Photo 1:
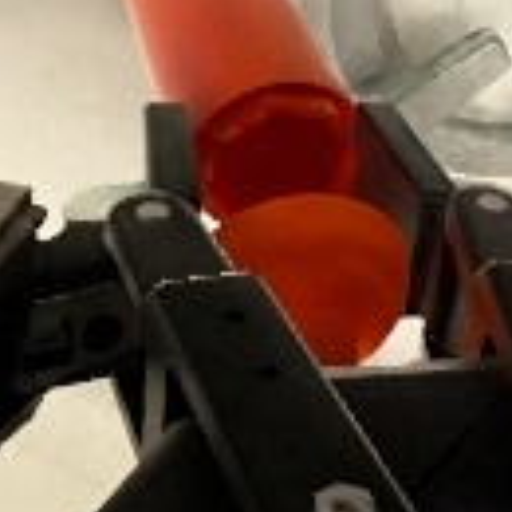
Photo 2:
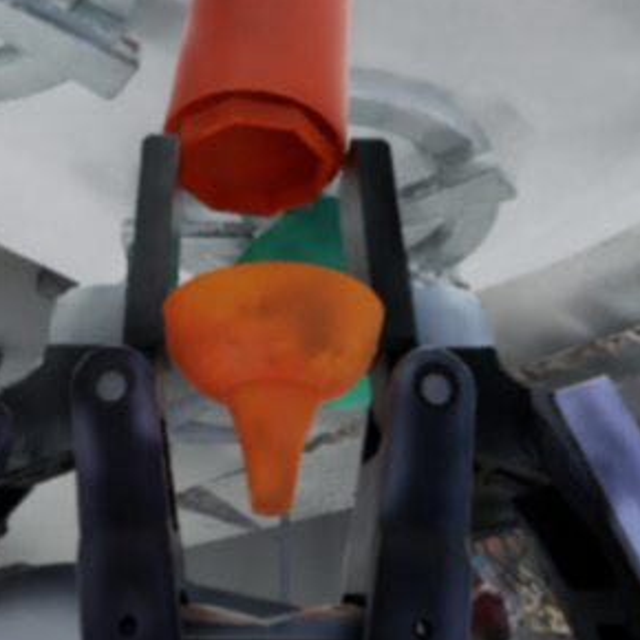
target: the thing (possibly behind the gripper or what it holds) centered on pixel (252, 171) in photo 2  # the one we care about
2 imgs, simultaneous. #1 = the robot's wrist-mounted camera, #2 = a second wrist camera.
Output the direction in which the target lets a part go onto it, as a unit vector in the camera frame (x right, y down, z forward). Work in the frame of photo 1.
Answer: [-0.06, -0.55, 0.83]

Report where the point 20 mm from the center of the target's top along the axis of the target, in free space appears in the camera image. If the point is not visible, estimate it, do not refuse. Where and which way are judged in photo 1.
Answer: (306, 249)

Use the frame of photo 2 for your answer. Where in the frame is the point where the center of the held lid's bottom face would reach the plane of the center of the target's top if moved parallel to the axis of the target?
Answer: (272, 176)

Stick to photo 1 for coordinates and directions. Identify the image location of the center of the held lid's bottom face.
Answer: (295, 281)

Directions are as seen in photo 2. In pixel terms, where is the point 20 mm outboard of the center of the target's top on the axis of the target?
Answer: (249, 266)

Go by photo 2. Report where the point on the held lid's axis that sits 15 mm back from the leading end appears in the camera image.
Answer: (275, 409)

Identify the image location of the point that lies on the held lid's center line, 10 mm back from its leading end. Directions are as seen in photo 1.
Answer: (305, 329)

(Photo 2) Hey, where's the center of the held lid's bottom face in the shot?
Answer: (271, 318)

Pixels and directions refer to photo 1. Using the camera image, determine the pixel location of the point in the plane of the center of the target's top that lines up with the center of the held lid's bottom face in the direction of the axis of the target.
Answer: (261, 169)

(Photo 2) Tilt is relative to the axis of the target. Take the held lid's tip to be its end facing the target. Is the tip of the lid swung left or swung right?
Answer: It's swung left.

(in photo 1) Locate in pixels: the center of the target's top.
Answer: (281, 174)
